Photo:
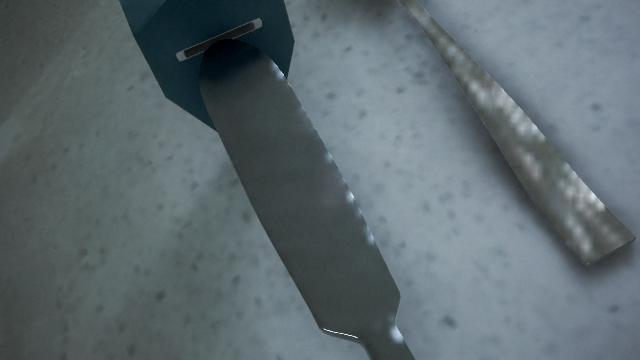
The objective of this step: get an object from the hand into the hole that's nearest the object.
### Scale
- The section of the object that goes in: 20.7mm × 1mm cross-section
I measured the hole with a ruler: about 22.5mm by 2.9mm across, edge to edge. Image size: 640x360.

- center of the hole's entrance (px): (219, 39)
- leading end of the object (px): (219, 41)
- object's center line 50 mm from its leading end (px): (284, 166)
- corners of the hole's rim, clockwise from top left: (182, 51), (253, 20), (256, 28), (185, 58)
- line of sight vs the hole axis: 39°
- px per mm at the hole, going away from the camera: 2.8
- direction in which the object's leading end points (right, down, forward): [-0.41, -0.74, 0.54]
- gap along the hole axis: 1.0 mm
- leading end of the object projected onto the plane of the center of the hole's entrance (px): (218, 39)
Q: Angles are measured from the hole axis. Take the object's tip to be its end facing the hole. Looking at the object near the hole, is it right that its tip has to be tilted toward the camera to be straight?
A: No
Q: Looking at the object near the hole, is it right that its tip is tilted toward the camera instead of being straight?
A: Yes
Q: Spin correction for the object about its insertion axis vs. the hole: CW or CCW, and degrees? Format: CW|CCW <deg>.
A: CCW 7
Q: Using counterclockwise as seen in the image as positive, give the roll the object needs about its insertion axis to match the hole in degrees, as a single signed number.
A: 7
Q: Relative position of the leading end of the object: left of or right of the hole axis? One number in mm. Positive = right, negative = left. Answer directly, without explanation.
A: -0.2
